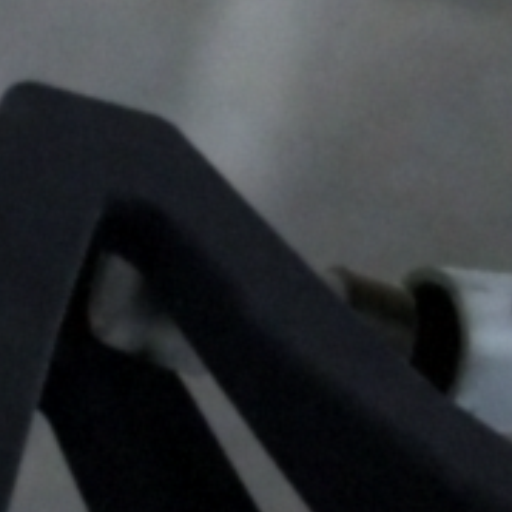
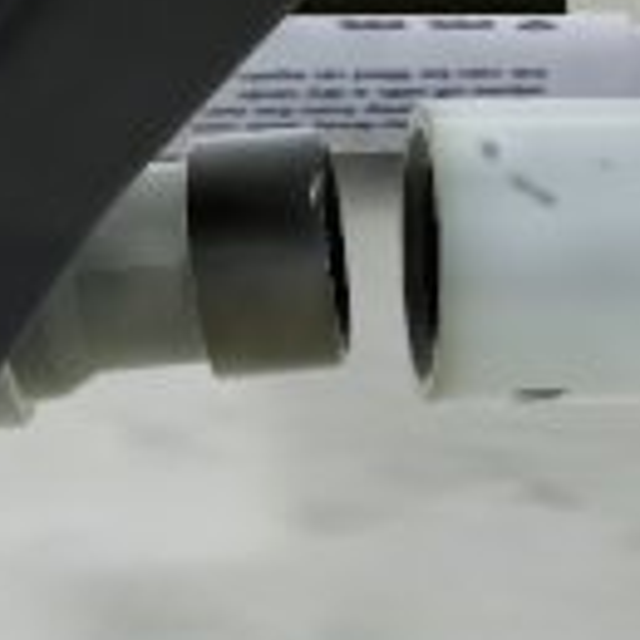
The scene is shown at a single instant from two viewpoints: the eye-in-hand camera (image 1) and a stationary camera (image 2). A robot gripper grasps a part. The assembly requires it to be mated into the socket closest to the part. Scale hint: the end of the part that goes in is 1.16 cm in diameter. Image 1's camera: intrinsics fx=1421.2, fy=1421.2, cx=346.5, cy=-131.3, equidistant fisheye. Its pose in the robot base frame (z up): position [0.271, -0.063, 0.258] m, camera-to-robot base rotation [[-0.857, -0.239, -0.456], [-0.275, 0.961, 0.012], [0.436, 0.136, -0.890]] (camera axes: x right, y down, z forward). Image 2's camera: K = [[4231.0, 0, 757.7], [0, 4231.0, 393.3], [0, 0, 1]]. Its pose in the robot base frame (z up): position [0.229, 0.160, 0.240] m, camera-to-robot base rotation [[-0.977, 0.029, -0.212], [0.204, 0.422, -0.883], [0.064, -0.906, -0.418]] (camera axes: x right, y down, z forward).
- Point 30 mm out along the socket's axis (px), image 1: (96, 314)
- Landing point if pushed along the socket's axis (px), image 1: (421, 351)

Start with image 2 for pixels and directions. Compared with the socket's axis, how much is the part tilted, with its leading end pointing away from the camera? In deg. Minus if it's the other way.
-11
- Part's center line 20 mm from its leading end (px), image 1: (169, 280)
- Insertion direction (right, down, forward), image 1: [0.86, 0.24, 0.46]
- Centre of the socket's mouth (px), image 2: (420, 254)
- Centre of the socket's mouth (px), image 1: (419, 347)
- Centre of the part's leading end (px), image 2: (336, 247)
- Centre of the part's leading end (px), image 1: (382, 348)
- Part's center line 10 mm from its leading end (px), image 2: (125, 269)

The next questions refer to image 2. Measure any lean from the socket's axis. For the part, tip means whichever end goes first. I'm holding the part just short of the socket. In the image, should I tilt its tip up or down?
Down
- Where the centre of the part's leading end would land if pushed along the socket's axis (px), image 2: (421, 246)
